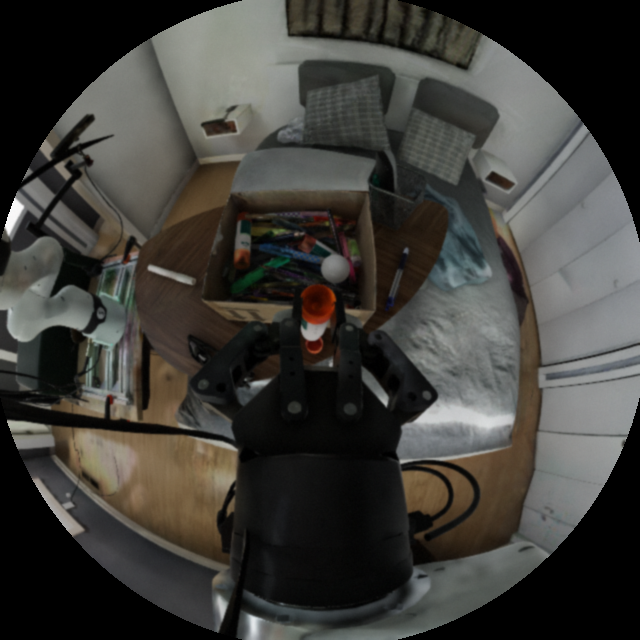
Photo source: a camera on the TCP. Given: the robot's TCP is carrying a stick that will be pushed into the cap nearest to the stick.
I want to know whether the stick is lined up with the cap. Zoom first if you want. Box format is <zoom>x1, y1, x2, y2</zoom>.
<zoom>260, 290, 360, 390</zoom>
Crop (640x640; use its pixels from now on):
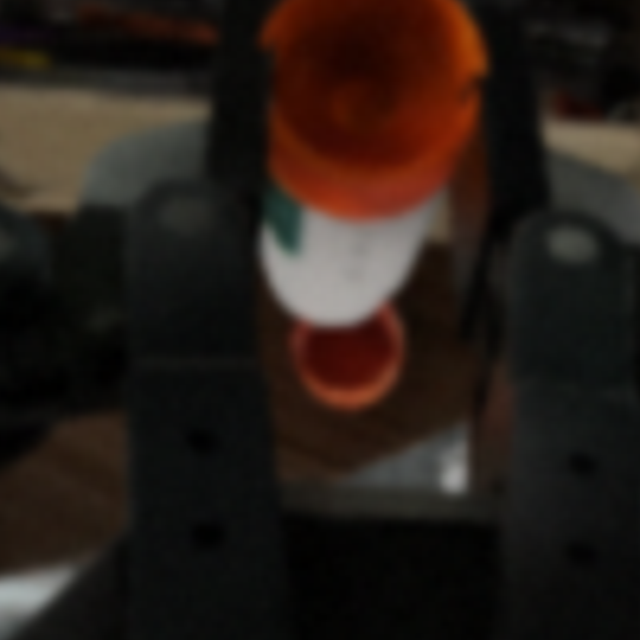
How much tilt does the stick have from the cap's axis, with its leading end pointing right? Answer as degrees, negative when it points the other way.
-5
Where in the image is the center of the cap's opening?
[346, 339]
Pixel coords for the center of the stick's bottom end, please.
[332, 260]
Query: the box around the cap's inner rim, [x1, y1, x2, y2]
[296, 290, 396, 389]
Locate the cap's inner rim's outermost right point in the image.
[397, 339]
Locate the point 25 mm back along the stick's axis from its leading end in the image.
[339, 226]
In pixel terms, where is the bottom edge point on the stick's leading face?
[332, 325]
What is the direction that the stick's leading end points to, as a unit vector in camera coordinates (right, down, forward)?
[-0.08, 0.27, 0.96]
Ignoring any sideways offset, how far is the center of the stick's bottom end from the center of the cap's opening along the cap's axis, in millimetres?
Hard to tell when looking along the axis: roughly 63 to 98 mm. A side view would help.
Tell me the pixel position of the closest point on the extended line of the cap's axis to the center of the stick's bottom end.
[332, 262]
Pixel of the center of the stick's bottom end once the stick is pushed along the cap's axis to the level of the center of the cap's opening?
[346, 338]
